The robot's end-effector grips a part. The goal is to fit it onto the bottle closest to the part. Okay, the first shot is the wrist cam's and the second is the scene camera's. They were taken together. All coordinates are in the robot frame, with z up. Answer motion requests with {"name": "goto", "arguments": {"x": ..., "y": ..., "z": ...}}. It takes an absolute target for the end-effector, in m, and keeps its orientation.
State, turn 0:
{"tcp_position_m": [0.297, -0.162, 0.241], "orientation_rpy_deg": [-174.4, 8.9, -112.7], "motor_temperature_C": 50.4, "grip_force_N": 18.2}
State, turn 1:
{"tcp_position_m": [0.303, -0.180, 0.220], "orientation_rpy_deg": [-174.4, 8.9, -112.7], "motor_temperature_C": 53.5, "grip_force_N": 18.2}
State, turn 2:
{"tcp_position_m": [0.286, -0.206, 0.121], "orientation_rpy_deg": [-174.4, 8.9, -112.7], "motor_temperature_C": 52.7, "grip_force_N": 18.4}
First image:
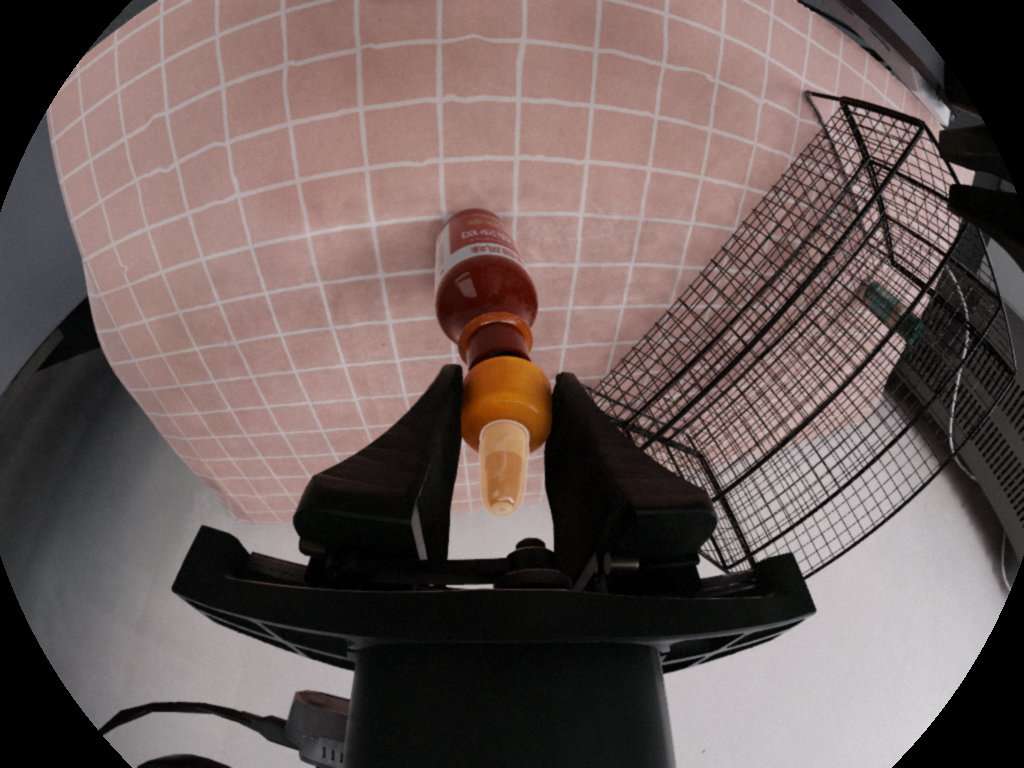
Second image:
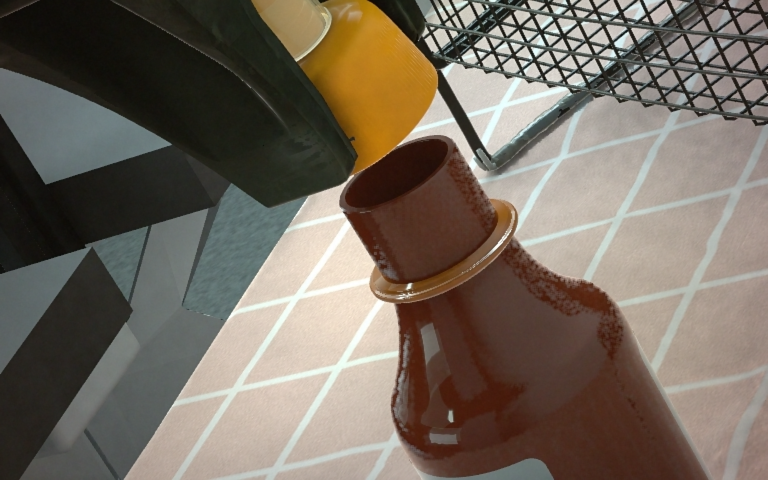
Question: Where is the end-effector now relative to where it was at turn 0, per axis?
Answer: [-0.011, -0.044, -0.120]
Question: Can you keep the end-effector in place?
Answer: {"name": "goto", "arguments": {"x": 0.286, "y": -0.206, "z": 0.121}}
